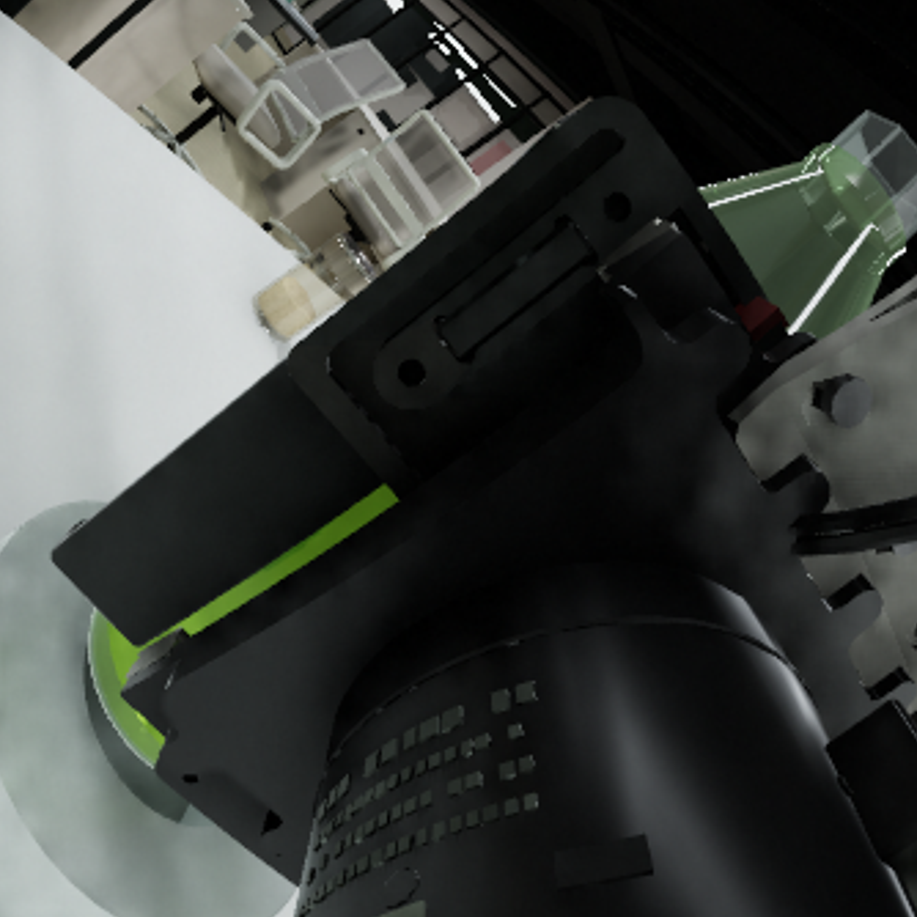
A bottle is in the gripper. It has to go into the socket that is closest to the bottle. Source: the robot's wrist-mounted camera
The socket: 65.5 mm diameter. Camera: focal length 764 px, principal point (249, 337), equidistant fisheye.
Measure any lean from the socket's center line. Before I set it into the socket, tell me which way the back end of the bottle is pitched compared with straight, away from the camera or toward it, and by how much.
Toward the camera by 2°
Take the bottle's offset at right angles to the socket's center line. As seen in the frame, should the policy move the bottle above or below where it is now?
Below
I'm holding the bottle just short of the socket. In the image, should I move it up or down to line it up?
down
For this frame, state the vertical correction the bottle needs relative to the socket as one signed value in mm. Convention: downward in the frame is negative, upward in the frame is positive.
-6.7 mm
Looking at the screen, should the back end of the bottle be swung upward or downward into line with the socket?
downward
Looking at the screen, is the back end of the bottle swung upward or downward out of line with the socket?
upward
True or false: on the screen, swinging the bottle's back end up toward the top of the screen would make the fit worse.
True
